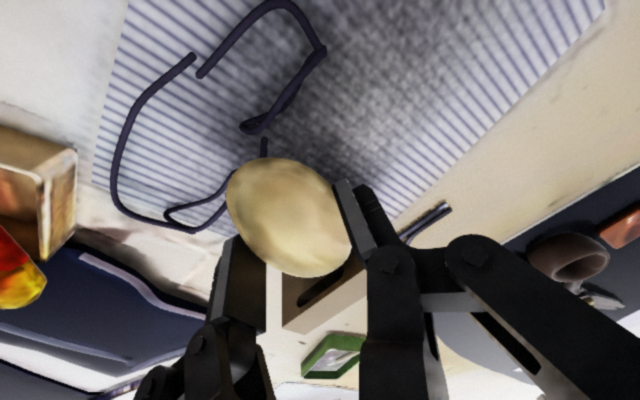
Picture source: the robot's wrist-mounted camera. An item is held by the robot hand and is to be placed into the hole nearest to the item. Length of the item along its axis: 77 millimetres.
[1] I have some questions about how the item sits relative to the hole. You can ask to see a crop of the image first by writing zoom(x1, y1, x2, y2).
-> zoom(70, 50, 420, 400)
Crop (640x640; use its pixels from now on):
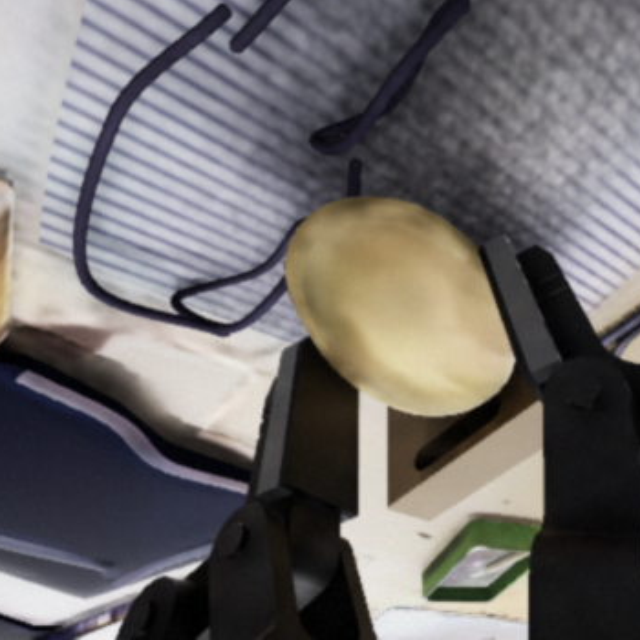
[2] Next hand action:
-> Tilt the item's tail end 16° down in the image and 20° farther from the camera, pivoting on its leading end. Move the item 9 mm down in the image and 4 mm farther from the camera. Then guide it straight in.
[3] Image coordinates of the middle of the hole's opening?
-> (455, 434)
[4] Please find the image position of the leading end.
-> (469, 405)
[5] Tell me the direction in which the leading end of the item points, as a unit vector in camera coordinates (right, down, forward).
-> [0.36, 0.68, 0.63]
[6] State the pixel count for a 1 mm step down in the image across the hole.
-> 3.5
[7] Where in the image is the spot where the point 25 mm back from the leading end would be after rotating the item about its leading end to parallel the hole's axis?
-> (404, 373)
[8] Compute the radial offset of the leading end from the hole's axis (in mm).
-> 10
